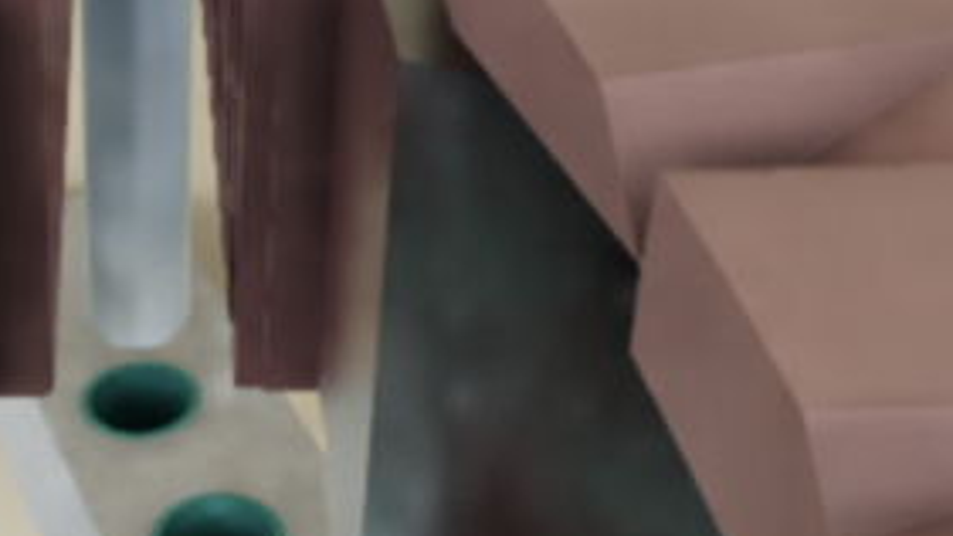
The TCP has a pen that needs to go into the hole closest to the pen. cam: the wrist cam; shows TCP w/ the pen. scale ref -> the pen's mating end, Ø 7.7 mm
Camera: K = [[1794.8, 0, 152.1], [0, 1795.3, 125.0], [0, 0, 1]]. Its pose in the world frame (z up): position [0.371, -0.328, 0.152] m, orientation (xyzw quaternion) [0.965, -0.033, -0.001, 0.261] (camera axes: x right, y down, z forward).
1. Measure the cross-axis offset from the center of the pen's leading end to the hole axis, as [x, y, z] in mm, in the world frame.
[-0.5, 0.0, -3.1]
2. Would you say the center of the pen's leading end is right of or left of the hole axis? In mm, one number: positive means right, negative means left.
0.3
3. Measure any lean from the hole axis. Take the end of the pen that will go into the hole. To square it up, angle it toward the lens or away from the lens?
Toward the lens
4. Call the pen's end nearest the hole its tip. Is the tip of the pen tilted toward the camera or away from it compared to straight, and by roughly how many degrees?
Away from the camera, 5°
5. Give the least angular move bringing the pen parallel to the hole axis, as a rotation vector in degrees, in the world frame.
[-5, 0, 4]
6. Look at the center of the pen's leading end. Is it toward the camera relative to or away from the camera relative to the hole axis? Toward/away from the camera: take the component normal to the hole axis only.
Toward
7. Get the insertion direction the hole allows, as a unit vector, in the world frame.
[0.00, -1.00, 0.00]
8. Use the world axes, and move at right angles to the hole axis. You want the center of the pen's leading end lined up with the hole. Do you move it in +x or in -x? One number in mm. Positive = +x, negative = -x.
-0.5
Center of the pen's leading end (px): [138, 322]
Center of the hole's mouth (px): [140, 399]
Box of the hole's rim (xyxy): [88, 366, 192, 433]
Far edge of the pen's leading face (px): [135, 289]
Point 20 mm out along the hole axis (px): [122, 192]
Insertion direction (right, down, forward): [0.06, 0.86, 0.50]
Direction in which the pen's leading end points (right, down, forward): [0.00, 0.82, 0.57]
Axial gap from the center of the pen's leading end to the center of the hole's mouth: 10.1 mm
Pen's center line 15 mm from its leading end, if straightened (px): [124, 156]
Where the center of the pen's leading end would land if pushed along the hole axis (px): [146, 423]
